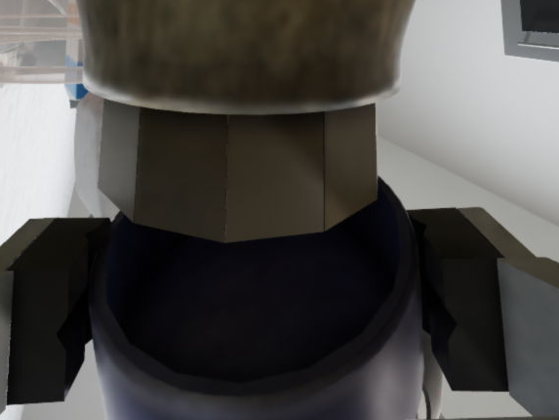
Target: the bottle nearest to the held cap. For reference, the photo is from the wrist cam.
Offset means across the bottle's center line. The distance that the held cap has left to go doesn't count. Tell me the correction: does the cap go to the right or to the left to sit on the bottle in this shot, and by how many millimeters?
To the left, 2.3 millimeters
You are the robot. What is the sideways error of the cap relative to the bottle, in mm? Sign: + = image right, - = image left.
+2.3 mm
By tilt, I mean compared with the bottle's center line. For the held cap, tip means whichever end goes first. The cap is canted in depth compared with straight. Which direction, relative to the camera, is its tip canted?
Toward the camera
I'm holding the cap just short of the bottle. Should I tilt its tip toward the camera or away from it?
Away from the camera.
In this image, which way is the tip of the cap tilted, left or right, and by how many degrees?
Left, 6.6 degrees
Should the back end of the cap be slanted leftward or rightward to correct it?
It should be slanted leftward.
